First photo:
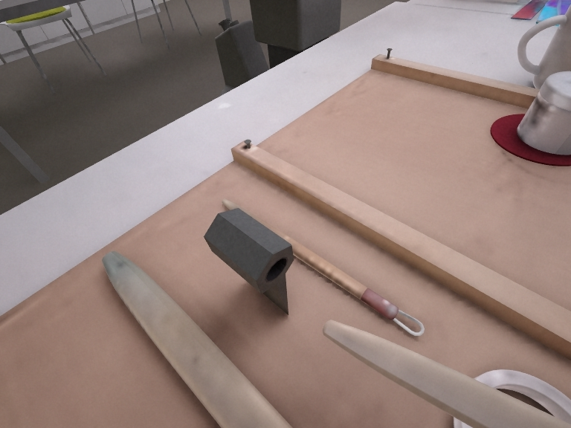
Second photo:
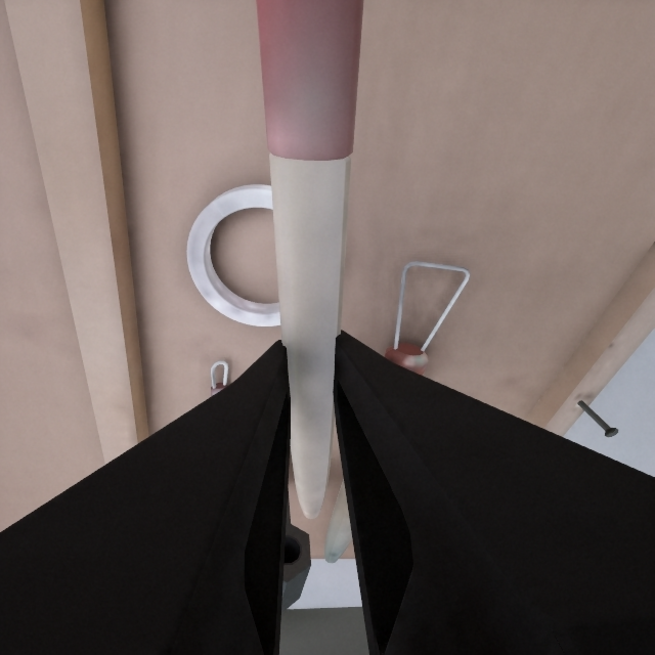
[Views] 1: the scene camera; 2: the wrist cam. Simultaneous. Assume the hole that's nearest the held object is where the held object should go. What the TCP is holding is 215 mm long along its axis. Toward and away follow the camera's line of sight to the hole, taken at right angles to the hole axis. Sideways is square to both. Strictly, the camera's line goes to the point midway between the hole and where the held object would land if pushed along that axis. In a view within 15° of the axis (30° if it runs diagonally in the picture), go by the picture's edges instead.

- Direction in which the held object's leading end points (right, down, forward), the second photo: [-0.03, 0.78, 0.63]
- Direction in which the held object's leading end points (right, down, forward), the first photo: [-0.83, -0.27, 0.49]
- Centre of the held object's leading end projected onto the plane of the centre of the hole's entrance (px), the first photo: (266, 278)
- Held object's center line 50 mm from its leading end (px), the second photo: (310, 456)
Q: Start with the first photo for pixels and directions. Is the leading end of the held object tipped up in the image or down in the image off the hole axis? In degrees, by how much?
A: Down, 12 degrees
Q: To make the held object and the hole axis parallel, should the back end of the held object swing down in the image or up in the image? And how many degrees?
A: Down, 12 degrees
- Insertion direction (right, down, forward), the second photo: [-0.19, 0.84, 0.50]
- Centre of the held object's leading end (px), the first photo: (325, 326)
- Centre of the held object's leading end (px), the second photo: (311, 513)
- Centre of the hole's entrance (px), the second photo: (286, 549)
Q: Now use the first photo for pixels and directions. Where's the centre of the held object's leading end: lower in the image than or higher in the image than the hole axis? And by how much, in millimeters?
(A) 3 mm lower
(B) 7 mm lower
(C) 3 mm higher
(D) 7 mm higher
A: B
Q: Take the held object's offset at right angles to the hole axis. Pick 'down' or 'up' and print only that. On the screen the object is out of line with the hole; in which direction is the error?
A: down
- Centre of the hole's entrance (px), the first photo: (276, 269)
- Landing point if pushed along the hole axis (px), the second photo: (300, 550)
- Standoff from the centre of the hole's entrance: 35 mm
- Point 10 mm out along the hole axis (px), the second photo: (288, 539)
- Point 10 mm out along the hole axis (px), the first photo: (291, 281)
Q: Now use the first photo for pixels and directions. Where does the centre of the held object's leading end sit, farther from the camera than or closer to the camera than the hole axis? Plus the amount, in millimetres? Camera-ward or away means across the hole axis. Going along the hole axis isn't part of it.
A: Closer, 3 mm
